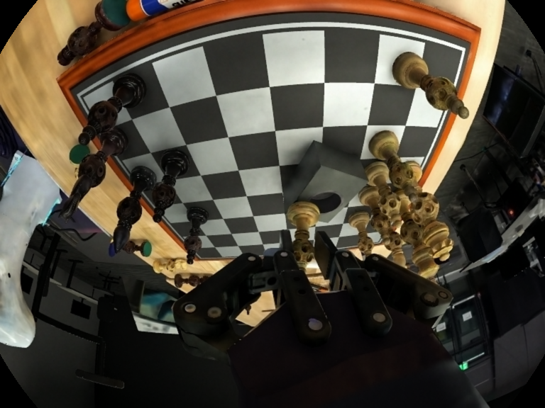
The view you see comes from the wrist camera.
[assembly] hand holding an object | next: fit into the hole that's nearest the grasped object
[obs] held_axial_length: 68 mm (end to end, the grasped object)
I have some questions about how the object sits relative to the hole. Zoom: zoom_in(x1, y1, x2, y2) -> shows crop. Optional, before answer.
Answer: zoom_in(220, 190, 340, 310)
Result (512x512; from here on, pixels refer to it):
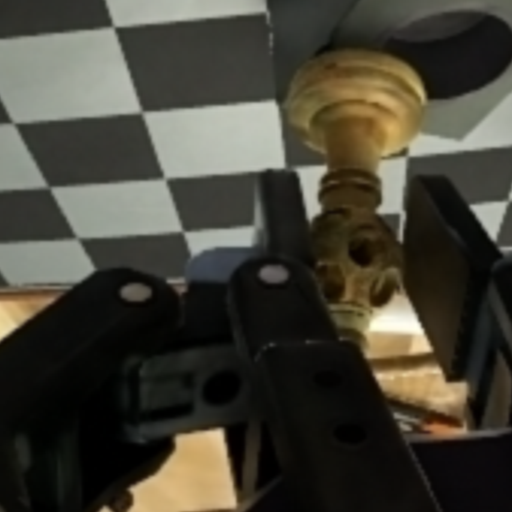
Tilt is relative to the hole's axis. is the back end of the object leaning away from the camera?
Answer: no
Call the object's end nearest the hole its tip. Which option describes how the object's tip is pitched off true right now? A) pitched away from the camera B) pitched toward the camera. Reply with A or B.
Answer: A
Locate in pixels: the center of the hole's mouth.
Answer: (446, 58)
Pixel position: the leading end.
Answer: (358, 89)
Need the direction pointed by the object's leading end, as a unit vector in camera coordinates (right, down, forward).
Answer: [0.14, -0.77, 0.63]
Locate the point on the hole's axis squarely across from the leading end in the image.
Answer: (451, 81)
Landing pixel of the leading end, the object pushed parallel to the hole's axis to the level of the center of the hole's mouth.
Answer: (354, 65)
